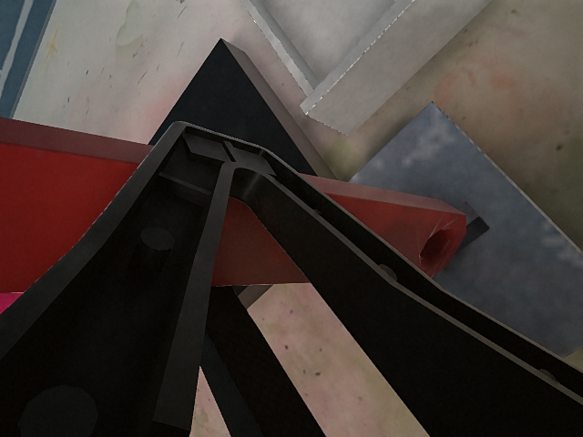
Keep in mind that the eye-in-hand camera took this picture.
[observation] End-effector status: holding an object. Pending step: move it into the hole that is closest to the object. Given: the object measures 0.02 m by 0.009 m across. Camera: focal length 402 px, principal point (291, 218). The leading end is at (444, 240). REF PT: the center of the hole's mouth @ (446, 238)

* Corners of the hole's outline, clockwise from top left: (408, 246), (465, 200), (490, 228), (428, 273)
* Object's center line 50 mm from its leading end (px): (309, 230)
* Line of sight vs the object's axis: 30.6 degrees
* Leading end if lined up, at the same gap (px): (444, 237)

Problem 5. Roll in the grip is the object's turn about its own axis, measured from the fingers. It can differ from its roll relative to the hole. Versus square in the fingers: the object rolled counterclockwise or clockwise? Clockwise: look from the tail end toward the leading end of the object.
Counterclockwise

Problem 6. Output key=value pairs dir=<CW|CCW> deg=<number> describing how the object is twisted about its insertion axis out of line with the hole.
dir=CCW deg=20.0

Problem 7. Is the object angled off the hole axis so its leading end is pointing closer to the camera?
Yes

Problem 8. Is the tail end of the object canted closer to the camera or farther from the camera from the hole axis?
Farther

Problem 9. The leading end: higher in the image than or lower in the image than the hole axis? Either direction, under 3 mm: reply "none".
none

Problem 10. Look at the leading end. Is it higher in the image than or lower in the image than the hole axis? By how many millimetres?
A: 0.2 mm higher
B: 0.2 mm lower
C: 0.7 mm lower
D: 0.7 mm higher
C

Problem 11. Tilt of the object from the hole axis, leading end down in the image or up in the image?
Up

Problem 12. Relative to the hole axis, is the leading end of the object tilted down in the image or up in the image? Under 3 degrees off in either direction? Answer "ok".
ok

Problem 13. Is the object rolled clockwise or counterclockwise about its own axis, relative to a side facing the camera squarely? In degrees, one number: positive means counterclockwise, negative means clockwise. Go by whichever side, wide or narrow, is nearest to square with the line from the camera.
-27.4
